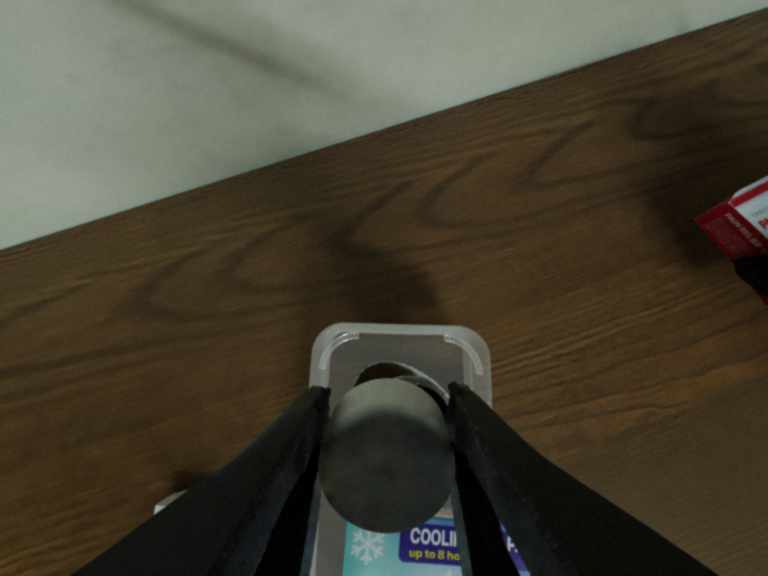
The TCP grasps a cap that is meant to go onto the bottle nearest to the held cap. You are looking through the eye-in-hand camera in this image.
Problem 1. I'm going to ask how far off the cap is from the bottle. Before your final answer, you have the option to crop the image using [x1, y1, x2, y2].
[280, 310, 530, 560]
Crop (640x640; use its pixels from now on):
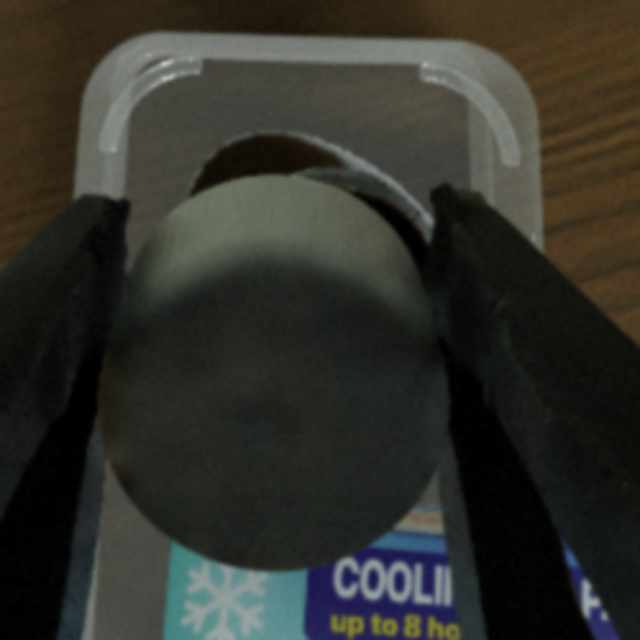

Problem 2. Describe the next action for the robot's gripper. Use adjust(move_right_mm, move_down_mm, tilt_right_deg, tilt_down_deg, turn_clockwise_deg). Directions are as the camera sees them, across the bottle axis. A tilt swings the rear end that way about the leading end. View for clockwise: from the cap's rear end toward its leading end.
adjust(7.9, 0.3, 0, -20, 0)
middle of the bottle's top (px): [340, 294]
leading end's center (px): [274, 320]
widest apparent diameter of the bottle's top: 219 px
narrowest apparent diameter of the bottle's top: 205 px
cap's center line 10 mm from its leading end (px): [273, 379]
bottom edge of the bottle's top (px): [342, 407]
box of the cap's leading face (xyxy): [122, 174, 426, 461]
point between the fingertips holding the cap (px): [272, 238]
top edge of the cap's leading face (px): [273, 174]
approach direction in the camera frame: [0.01, 0.23, 0.97]
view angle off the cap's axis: 29°
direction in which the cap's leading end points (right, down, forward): [0.02, -0.12, 0.99]
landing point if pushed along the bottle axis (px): [275, 291]
